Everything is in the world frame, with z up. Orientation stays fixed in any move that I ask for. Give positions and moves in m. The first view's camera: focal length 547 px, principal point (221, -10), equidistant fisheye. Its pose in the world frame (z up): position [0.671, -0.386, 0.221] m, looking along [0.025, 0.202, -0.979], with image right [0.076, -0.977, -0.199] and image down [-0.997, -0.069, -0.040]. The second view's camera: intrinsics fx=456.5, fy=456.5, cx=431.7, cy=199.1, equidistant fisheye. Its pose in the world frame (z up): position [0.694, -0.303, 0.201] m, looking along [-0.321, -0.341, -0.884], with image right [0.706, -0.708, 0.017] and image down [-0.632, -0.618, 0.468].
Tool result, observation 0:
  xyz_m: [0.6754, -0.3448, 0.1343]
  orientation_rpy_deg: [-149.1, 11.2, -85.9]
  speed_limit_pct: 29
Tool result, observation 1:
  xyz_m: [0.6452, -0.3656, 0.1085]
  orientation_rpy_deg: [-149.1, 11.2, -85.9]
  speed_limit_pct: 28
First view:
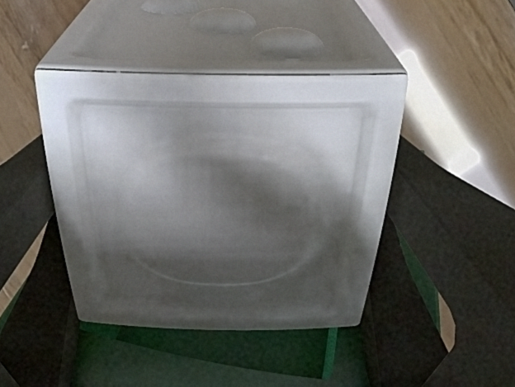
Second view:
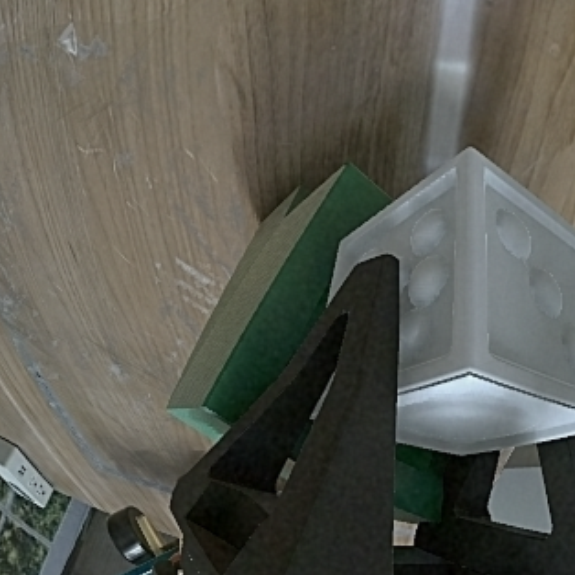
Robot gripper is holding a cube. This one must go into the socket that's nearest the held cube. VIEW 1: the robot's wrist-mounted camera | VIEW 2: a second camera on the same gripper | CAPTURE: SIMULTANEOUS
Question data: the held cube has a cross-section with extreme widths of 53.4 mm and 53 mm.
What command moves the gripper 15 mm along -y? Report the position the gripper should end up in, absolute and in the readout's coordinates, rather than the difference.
[0.6452, -0.3806, 0.1085]
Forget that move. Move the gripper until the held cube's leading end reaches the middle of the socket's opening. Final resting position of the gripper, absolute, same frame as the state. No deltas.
[0.6389, -0.3661, 0.1058]
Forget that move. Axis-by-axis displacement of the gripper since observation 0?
[-0.0302, -0.0208, -0.0258]
